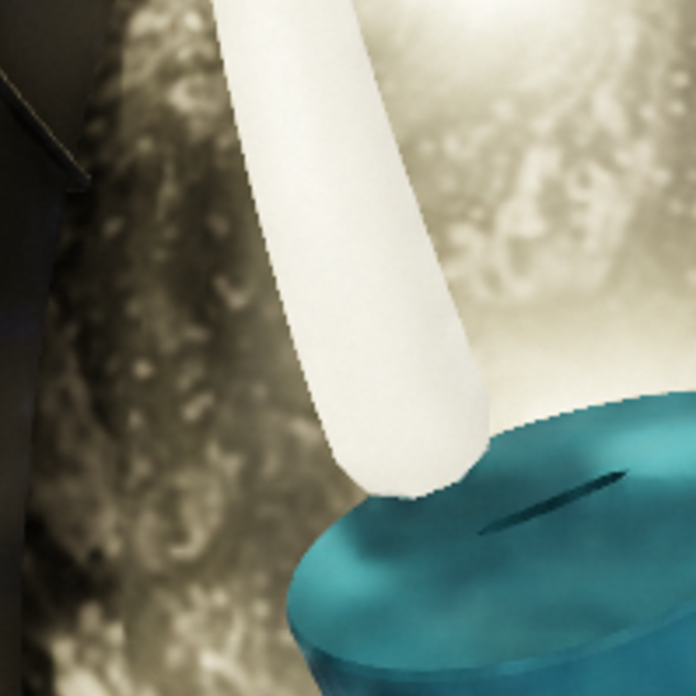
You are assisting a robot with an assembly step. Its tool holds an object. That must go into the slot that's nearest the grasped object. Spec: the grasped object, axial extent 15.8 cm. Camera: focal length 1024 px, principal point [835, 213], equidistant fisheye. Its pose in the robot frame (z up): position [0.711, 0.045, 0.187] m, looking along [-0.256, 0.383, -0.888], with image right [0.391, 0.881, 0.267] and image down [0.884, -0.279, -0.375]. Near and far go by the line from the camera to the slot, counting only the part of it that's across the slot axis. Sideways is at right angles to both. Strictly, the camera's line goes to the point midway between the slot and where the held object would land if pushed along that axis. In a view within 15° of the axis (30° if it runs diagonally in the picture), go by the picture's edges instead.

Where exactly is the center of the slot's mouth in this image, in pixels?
[555, 502]
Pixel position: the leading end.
[438, 488]
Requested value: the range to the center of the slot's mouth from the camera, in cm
8.4 cm
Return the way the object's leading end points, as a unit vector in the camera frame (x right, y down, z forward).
[0.37, 0.93, -0.02]
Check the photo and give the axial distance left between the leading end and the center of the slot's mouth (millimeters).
5.7
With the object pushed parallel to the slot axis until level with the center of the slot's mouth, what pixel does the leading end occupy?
[464, 556]
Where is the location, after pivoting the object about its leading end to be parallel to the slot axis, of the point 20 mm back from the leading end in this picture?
[352, 228]
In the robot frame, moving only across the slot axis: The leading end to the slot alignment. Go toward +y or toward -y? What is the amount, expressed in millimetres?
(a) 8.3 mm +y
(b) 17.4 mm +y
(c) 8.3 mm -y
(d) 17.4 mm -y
a
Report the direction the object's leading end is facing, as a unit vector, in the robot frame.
[0.97, 0.06, -0.23]
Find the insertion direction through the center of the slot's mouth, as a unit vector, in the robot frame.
[0.89, 0.00, -0.46]
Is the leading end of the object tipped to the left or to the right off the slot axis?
right
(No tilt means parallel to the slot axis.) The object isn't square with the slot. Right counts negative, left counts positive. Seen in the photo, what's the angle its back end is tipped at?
3°
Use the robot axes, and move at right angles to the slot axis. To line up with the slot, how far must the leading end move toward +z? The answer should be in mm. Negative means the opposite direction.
-3.8
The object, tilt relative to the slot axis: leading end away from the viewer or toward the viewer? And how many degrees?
14° toward
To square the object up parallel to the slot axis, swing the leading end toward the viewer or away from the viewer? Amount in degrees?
14° away
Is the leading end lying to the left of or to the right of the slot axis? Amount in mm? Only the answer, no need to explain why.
8.3 mm left
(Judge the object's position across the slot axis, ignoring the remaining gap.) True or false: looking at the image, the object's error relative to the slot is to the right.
False
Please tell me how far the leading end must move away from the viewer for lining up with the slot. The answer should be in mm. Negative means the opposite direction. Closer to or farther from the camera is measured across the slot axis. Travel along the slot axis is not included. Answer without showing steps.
4.2
